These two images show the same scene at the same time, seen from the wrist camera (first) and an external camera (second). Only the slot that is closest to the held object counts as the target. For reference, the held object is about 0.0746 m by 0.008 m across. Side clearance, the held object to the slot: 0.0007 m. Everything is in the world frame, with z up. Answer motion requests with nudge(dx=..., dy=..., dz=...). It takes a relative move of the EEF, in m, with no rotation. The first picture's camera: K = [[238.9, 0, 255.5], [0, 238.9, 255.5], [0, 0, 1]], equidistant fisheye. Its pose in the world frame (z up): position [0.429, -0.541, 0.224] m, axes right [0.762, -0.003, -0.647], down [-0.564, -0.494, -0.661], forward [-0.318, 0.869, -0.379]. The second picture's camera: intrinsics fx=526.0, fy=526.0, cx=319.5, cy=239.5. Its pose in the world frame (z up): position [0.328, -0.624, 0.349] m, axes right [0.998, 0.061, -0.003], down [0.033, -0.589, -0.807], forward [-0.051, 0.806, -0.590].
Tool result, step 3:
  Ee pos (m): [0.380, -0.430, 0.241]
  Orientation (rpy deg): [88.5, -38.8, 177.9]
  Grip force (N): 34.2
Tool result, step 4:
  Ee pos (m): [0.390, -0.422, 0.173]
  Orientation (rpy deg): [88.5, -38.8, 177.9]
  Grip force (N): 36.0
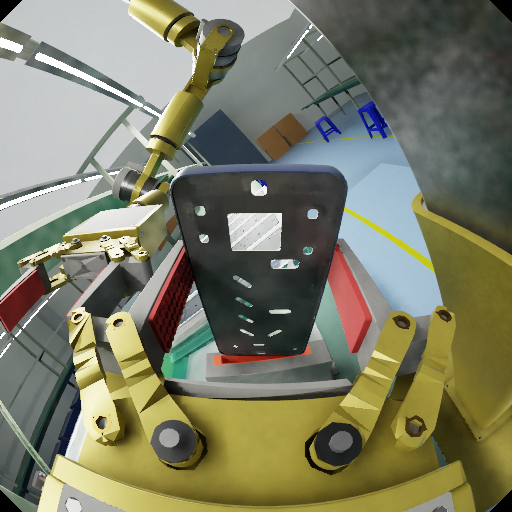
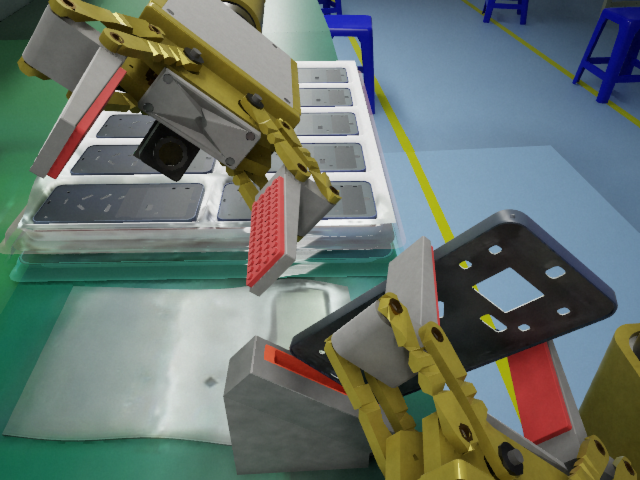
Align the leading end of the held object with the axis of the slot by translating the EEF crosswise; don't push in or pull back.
nudge(dx=0.000, dy=0.002, dz=0.000)
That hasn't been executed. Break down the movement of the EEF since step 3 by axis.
[0.010, 0.008, -0.068]
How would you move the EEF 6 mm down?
nudge(dx=0.000, dy=0.000, dz=-0.006)
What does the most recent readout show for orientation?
[88.5, -38.8, 177.9]
